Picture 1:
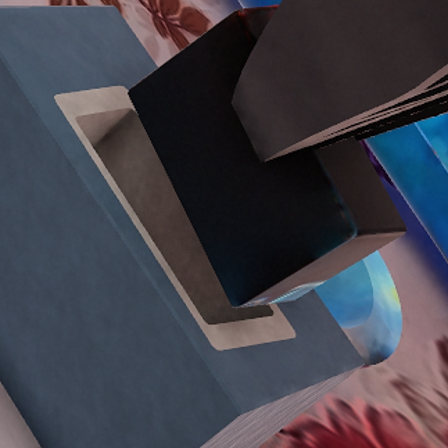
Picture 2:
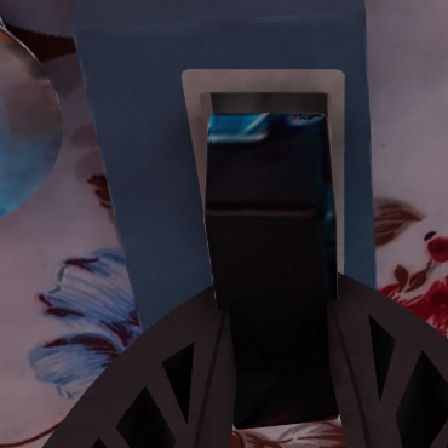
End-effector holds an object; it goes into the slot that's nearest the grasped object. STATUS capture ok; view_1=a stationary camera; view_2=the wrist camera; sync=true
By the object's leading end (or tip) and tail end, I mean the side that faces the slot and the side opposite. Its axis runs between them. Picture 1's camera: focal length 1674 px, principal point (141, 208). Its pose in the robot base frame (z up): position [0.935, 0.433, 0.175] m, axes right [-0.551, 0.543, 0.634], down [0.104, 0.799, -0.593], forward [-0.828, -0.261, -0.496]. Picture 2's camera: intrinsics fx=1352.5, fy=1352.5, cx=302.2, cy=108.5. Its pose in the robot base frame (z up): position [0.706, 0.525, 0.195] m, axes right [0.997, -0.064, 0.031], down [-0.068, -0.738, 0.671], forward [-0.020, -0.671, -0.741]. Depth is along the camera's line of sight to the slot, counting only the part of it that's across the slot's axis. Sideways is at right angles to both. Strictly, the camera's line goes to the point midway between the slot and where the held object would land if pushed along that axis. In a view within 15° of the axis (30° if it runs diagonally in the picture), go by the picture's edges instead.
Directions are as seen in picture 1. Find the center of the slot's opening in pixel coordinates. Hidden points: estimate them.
(171, 215)

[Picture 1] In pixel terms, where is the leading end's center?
(204, 196)

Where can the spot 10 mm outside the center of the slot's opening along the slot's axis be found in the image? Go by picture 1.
(209, 180)

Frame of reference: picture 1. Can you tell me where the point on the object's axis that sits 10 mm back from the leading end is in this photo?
(248, 167)

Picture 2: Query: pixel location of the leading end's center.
(278, 215)

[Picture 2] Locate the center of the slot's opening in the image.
(275, 189)

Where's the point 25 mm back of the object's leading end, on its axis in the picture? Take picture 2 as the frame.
(281, 321)

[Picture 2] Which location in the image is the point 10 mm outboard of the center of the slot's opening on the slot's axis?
(276, 233)

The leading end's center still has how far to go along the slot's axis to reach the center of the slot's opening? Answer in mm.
7.6 mm

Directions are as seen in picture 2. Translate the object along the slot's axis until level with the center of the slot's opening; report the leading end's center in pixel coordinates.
(277, 182)

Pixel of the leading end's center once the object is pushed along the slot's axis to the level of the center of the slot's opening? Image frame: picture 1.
(175, 223)

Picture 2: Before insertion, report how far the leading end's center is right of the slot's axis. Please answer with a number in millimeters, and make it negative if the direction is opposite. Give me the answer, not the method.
0.3

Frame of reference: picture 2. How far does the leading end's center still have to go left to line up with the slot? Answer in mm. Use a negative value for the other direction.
0.3

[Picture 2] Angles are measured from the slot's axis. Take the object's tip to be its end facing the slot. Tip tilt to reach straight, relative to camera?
8° toward the camera.

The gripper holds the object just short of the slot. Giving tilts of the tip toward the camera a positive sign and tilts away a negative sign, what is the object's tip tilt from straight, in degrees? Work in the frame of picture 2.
-8°

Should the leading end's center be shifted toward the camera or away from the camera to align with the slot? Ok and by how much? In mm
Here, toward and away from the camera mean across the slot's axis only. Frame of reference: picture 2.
Away, 1.7 mm

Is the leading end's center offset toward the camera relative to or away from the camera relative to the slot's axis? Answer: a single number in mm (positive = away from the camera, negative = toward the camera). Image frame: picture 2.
-1.7
